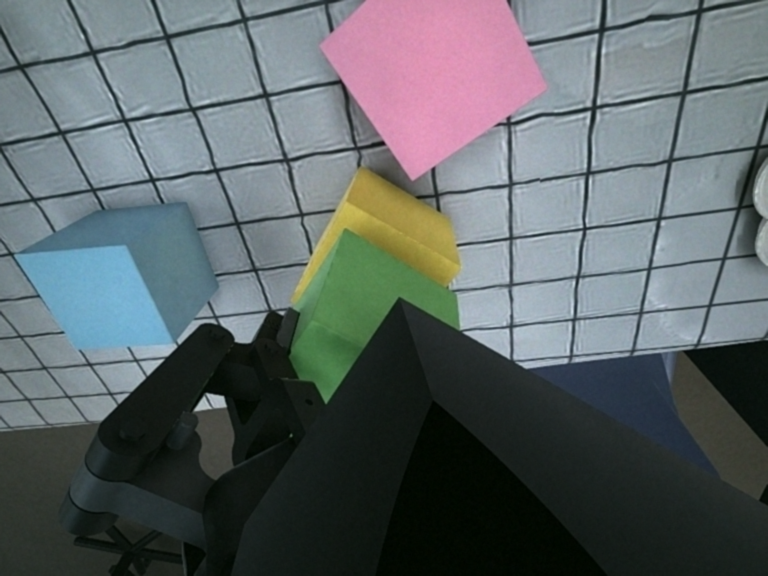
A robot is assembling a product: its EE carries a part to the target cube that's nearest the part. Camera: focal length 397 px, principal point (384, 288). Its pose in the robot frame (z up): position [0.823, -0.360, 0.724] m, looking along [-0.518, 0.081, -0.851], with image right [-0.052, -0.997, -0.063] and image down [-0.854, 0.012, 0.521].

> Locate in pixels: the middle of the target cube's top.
(372, 286)

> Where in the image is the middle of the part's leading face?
(368, 305)

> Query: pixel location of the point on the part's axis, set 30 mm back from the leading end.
(361, 341)

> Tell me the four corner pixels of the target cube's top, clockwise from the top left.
(345, 201), (463, 268), (394, 353), (289, 302)

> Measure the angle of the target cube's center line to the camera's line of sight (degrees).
32°

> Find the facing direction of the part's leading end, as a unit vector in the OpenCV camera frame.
[0.09, -0.58, 0.81]

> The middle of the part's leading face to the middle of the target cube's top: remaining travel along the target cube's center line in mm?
4.2 mm

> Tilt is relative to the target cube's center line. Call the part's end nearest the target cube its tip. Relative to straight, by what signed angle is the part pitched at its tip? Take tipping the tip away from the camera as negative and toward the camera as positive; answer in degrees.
+4°

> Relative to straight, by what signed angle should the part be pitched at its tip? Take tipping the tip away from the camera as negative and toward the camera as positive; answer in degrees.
-4°

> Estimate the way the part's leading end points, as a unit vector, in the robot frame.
[0.07, -0.03, -1.00]

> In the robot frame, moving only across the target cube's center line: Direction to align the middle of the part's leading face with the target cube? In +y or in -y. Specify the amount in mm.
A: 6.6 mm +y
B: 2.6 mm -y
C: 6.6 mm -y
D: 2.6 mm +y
B

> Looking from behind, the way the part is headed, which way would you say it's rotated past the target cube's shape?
Clockwise.

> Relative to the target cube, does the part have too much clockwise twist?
Yes.

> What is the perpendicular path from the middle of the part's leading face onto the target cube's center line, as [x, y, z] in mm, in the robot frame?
[9.8, -2.6, 0.0]

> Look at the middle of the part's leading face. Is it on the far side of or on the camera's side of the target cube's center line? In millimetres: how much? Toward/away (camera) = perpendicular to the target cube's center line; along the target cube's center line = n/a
Far side, 10.2 mm

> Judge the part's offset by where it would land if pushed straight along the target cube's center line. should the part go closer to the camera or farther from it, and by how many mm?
closer to the camera, 10.2 mm
